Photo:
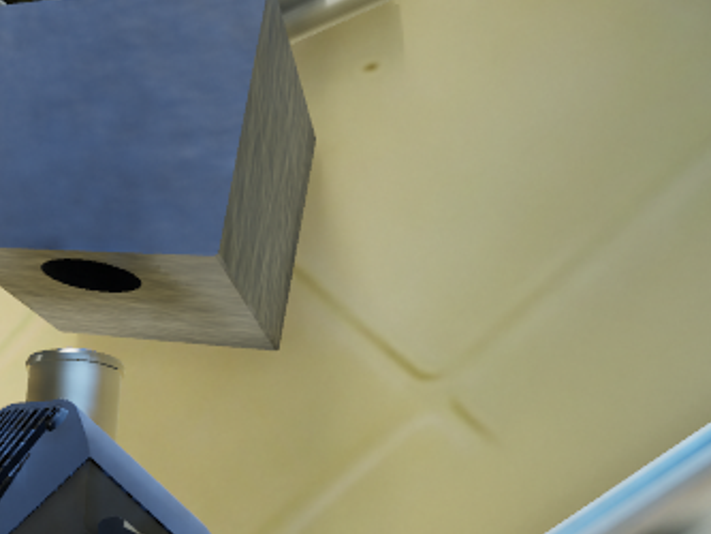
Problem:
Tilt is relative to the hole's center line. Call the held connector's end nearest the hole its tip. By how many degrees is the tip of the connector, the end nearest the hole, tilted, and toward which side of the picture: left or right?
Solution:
6° to the left
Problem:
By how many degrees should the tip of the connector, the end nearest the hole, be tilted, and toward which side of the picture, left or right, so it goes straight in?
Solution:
6° to the right
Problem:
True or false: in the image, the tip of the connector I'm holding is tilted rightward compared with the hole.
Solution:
False
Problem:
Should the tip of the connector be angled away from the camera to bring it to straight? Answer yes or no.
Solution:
no
